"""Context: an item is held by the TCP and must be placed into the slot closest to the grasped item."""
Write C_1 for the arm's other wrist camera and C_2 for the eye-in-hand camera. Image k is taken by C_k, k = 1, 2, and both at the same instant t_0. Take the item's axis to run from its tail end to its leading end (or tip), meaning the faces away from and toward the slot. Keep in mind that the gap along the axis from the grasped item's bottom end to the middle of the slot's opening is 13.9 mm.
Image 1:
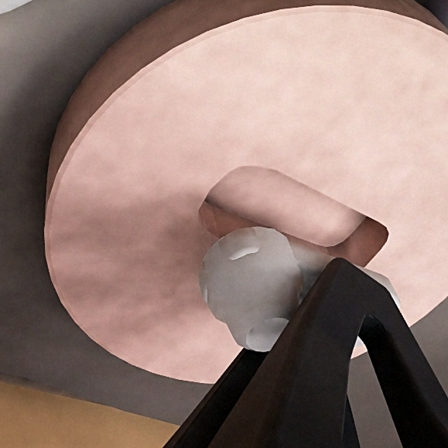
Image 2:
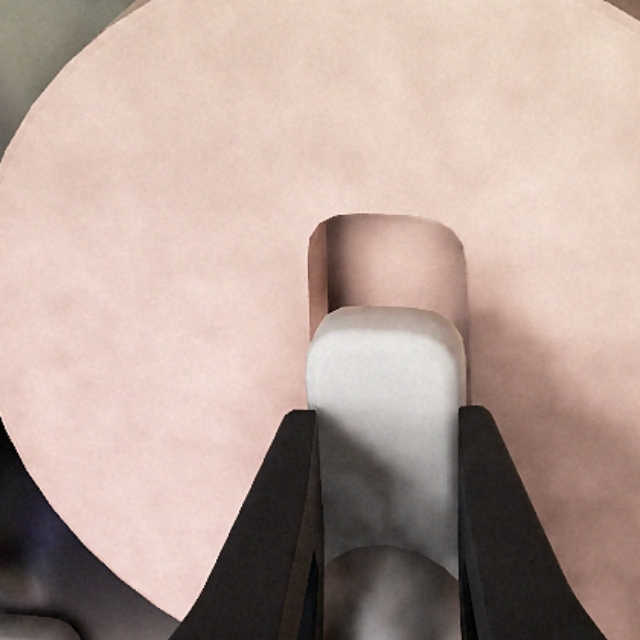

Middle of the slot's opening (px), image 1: (297, 226)
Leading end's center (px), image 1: (297, 275)
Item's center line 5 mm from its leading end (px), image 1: (304, 293)
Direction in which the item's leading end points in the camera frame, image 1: [-0.27, -0.51, 0.81]
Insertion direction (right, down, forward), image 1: [-0.24, -0.50, 0.83]
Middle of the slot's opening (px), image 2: (390, 389)
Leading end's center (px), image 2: (396, 474)
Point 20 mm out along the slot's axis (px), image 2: (363, 485)
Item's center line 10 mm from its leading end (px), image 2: (382, 525)
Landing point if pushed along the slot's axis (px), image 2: (412, 409)
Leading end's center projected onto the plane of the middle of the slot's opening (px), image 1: (281, 230)

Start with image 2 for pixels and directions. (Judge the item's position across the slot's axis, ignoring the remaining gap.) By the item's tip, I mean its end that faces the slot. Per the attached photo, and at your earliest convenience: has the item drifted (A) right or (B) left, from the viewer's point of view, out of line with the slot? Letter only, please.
A

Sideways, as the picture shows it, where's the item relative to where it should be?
Too far right

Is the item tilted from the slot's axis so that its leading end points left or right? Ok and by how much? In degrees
1° right

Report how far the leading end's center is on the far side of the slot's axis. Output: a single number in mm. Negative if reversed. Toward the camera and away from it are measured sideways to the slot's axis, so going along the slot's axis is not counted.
2

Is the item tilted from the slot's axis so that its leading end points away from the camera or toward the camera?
Away

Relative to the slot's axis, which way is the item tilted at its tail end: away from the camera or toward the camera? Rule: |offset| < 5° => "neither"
neither
